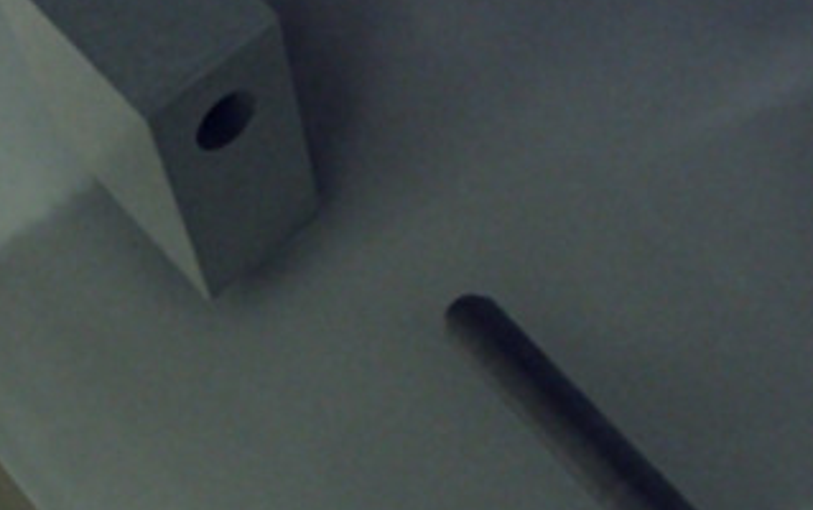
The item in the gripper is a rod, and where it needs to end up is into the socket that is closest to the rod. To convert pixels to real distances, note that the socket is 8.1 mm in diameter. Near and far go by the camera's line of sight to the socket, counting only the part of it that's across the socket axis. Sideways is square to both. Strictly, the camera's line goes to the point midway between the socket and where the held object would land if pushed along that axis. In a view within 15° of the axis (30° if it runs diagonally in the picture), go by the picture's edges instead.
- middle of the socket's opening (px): (226, 120)
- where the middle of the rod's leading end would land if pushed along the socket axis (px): (246, 97)
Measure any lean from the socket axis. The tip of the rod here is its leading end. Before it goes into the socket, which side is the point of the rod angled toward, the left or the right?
It's angled toward the right.
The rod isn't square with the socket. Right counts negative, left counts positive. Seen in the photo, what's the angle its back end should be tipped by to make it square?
-2°
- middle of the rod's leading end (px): (457, 306)
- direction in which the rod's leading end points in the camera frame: [-0.55, -0.70, 0.47]
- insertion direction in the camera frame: [-0.59, -0.69, 0.42]
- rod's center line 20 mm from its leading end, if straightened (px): (597, 446)
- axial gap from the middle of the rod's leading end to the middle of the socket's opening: 34.3 mm
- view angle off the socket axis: 59°
